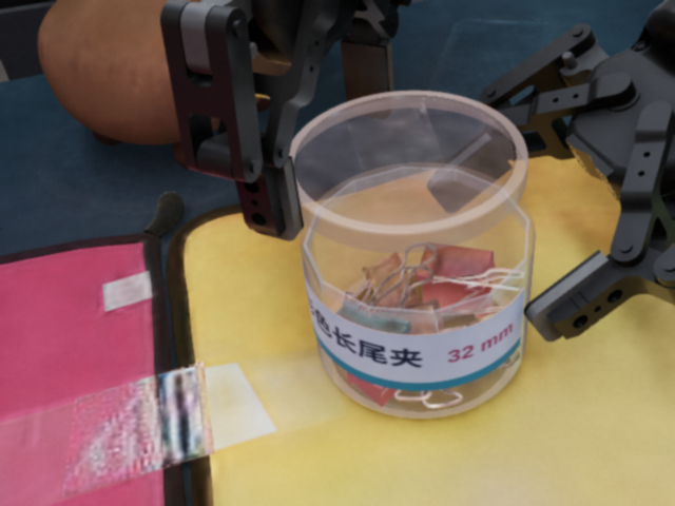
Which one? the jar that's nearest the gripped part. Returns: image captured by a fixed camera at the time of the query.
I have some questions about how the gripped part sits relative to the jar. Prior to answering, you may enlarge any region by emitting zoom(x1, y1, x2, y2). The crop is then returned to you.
zoom(250, 20, 660, 430)
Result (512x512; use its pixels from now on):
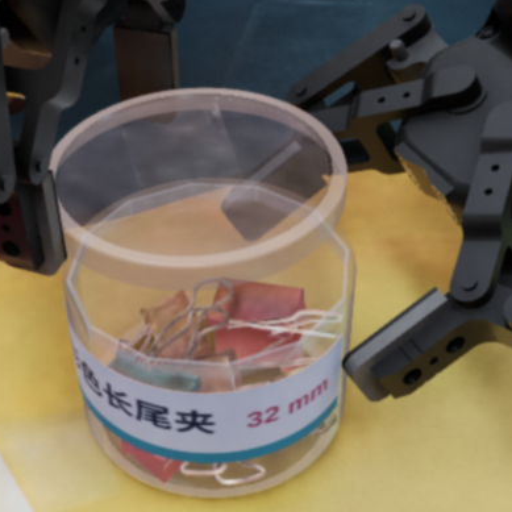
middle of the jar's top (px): [207, 265]
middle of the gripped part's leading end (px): [192, 190]
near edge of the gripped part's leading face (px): [197, 290]
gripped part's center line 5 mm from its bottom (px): [192, 178]
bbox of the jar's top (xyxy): [69, 183, 349, 365]
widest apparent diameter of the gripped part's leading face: 301 px
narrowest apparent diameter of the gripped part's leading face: 180 px
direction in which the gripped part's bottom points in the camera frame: [0.09, 0.74, 0.67]
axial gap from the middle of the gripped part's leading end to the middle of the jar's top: 12.7 mm
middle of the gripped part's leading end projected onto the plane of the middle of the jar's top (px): [194, 220]
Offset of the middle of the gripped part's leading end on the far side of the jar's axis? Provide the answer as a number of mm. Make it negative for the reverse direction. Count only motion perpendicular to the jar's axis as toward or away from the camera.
+23.8
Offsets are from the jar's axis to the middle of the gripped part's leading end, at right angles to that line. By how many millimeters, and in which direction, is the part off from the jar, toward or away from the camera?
23.8 mm away from the camera
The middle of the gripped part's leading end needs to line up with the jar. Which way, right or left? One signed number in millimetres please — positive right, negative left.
+3.4
